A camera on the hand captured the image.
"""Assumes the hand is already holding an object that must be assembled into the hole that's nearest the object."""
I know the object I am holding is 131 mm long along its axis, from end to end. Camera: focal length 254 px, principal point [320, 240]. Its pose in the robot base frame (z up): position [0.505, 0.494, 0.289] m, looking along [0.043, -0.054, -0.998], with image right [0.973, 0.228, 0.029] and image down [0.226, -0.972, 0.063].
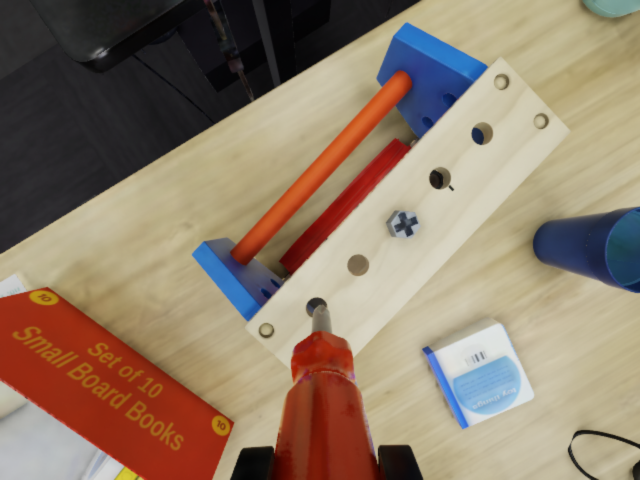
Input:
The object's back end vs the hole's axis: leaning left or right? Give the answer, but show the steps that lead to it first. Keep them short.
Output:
Leading end at [321, 307]
50 mm back along its center line: [322, 355]
If it were straight, that would be at [325, 347]
The difference has a component of 3.2 px left
At about 2.42 px/mm, that's 3.2 / 2.42 = 1.3 mm
Its back end leans asin(1.3 / 50) = 1° that way, so its leading end points right
Answer: Left
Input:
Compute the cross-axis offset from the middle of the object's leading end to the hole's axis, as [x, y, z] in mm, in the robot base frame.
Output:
[-0.9, -6.5, 0.0]
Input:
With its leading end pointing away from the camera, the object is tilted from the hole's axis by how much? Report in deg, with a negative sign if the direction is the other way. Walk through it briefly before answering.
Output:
Leading end at [321, 307]
50 mm back along its center line: [322, 355]
If it were straight, that would be at [325, 347]
The difference has a component of 7.7 px farther from the camera
At about 2.35 px/mm, that's 7.7 / 2.35 = 3.3 mm
Its back end leans asin(3.3 / 50) = 4° that way, so its leading end points closer to the camera
Answer: -4
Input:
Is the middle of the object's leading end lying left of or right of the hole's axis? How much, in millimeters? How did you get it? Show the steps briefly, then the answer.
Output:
Leading end at [321, 307], hole at [316, 308]
Gap along the axis ≈ 17.6 mm
Pushed straight in, it lands at [320, 299]
Its miss has a component of 4.1 px right
Scale that way ≈ 1.47 px/mm
Offset = 4.1 / 1.47 = 2.8 mm
Answer: 2.8 mm right
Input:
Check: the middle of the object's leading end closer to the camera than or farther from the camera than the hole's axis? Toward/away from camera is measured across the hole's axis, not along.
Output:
Closer
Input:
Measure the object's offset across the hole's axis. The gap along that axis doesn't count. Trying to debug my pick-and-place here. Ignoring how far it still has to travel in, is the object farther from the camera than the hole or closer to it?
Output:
Closer
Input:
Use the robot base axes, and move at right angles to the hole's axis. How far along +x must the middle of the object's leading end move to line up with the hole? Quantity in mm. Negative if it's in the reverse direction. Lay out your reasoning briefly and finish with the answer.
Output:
Move right ≈ -2.8 mm, along [0.95, 0.30, 0.00]
Move farther from the camera ≈ 5.9 mm, along [0.30, -0.95, 0.00]
x: -2.8 × 0.95 + 5.9 × 0.3 = -0.9 mm
Answer: -0.9
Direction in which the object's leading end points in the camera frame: [-0.01, -0.13, 0.99]
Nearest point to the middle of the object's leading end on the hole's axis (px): [317, 317]
